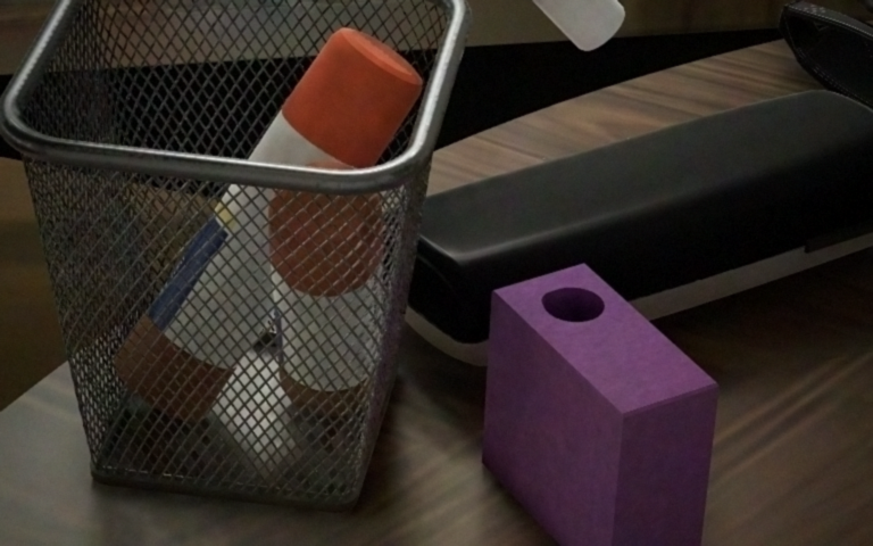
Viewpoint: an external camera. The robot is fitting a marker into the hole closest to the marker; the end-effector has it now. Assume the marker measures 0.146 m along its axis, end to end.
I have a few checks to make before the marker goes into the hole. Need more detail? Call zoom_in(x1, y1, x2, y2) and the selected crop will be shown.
zoom_in(210, 0, 750, 540)
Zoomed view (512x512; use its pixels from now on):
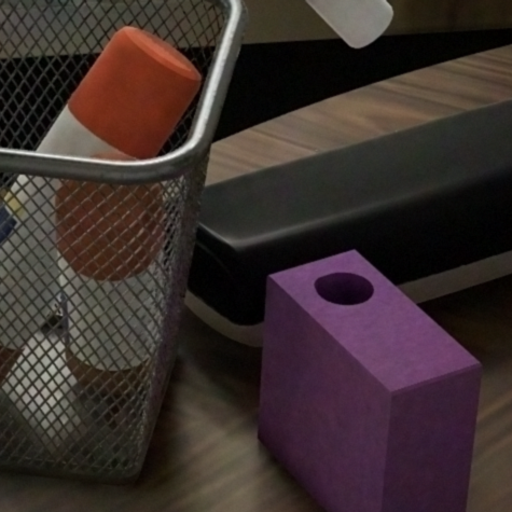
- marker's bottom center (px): (372, 28)
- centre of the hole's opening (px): (343, 288)
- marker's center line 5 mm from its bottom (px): (359, 14)
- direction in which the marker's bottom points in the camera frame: [0.65, 0.62, 0.43]
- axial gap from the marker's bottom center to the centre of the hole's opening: 7.57 cm
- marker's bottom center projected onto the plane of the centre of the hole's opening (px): (351, 290)
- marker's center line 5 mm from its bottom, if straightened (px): (374, 10)
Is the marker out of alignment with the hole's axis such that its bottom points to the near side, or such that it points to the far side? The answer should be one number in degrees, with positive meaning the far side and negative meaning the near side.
6
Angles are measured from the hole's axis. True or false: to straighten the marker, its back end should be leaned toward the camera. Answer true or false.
false
